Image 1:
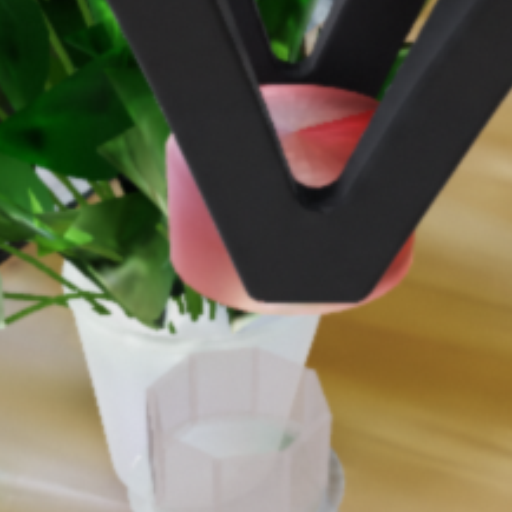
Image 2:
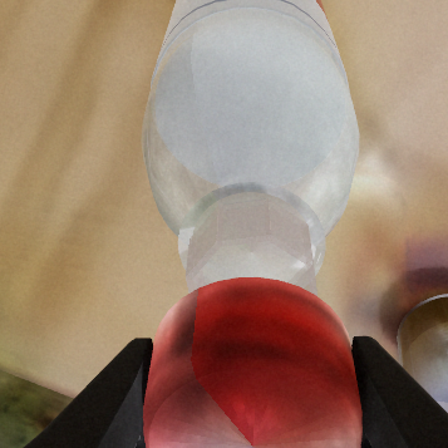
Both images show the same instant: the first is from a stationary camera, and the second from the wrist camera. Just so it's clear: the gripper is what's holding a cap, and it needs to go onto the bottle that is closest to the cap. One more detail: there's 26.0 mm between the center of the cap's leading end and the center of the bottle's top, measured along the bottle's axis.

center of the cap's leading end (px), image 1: (292, 246)
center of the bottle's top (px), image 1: (237, 401)
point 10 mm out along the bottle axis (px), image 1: (237, 345)
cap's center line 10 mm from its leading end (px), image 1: (293, 181)
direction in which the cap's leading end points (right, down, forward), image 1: [-0.03, 0.86, 0.51]
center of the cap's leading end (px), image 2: (252, 357)
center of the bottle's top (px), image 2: (252, 290)
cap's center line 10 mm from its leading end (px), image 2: (253, 406)
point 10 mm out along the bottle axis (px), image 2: (252, 324)
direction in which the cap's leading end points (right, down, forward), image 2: [0.01, -0.46, 0.89]
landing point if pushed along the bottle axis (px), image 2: (250, 261)
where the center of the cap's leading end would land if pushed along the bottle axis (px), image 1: (286, 399)
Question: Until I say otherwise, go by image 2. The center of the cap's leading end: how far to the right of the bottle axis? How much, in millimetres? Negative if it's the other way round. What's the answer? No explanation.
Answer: -0.2
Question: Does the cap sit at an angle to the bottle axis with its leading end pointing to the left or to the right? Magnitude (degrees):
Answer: 0°
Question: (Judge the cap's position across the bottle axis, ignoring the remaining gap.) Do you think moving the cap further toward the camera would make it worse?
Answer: Yes
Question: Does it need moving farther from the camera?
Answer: Yes.
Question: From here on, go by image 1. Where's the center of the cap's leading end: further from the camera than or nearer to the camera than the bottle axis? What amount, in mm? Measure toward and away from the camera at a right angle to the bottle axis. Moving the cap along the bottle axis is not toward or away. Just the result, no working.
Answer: 0.7 mm further
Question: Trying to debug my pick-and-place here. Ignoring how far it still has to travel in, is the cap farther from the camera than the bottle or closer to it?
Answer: Farther
